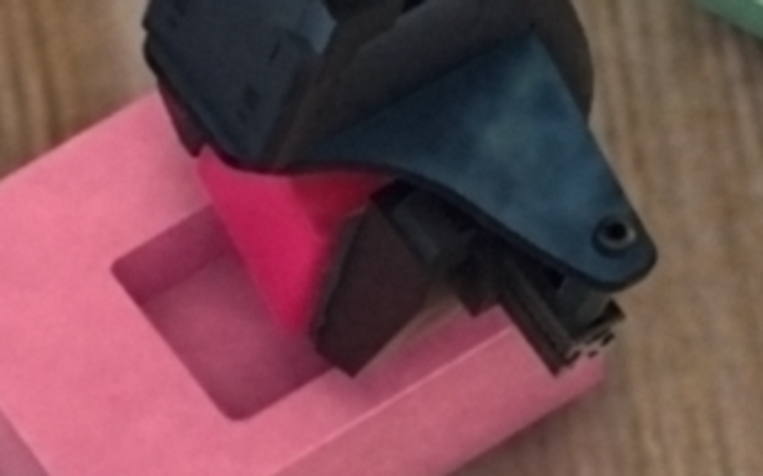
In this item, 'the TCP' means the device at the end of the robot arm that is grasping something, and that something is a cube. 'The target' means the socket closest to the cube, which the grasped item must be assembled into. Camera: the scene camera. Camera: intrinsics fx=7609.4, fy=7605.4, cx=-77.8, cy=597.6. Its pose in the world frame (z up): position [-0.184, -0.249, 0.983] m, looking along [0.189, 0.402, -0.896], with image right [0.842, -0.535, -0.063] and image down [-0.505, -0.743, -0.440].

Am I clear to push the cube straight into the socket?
Not yet. Tilt the cube's rear end 12° left, pivoting on its lower end. Turn it 7° counterclockwise, as seen from its rear end. Move the cube 9.7 mm left and 8.4 mm towards the camera. Then guide it straight in.
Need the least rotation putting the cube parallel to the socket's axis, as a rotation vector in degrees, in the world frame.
[-8, -9, 0]
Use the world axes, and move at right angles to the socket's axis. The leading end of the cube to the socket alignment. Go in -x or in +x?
-x
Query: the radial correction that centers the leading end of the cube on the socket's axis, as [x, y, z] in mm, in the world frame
[-12.7, -2.0, 0.0]
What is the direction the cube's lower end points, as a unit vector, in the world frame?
[-0.16, 0.14, -0.98]
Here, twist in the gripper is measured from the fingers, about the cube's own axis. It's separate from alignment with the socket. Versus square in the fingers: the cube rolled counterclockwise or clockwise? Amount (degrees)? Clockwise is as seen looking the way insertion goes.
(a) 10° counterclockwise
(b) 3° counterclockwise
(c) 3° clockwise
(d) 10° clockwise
d
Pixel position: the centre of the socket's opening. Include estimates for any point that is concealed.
(265, 289)
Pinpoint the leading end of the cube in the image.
(331, 220)
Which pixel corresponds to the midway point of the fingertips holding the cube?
(318, 207)
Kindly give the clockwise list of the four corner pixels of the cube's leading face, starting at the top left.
(190, 166), (380, 99), (471, 273), (280, 342)
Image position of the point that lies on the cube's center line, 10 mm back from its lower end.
(344, 187)
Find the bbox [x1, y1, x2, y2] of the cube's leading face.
[190, 99, 471, 342]
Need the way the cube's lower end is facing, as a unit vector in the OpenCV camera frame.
[-0.14, 0.41, 0.90]
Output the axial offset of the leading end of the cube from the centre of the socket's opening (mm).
4.3 mm
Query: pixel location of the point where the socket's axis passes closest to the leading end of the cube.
(264, 274)
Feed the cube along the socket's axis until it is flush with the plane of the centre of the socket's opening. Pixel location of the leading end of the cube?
(331, 234)
